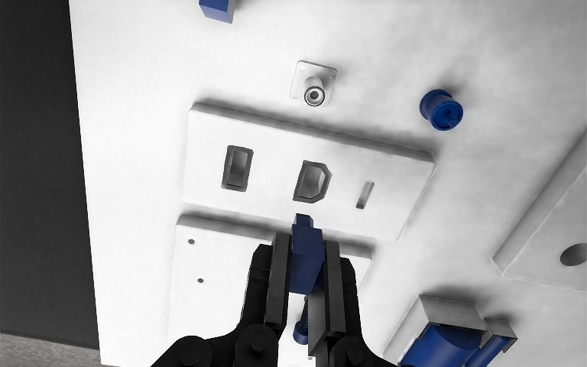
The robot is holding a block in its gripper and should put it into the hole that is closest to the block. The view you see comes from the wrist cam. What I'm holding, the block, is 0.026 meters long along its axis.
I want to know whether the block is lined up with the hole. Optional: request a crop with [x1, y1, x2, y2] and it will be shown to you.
[180, 140, 360, 320]
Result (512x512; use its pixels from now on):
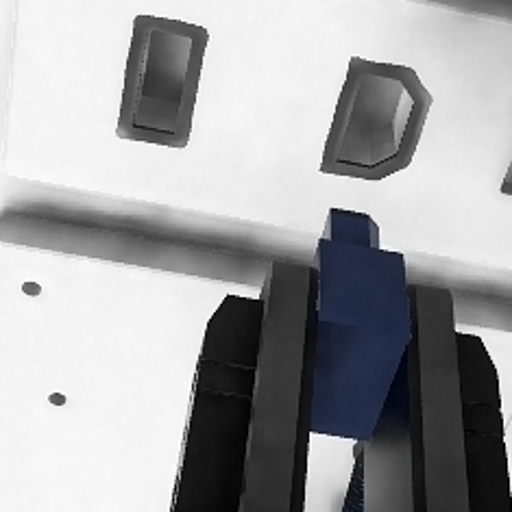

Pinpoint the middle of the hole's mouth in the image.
(376, 124)

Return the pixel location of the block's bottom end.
(343, 252)

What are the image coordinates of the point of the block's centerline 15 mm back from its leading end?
(344, 322)

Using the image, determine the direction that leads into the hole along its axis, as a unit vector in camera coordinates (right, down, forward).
[0.00, -0.53, 0.85]

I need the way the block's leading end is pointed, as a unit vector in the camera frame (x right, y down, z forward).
[0.01, -0.55, 0.84]

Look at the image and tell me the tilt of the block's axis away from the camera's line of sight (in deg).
41°

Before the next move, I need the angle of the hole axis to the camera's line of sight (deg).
32°

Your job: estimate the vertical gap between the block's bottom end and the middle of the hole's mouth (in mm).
26.4 mm

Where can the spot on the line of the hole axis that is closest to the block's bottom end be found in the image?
(385, 219)

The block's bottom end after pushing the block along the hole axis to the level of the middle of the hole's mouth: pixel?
(340, 156)

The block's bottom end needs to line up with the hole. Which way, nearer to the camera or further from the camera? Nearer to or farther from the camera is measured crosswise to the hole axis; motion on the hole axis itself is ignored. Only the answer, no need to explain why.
nearer
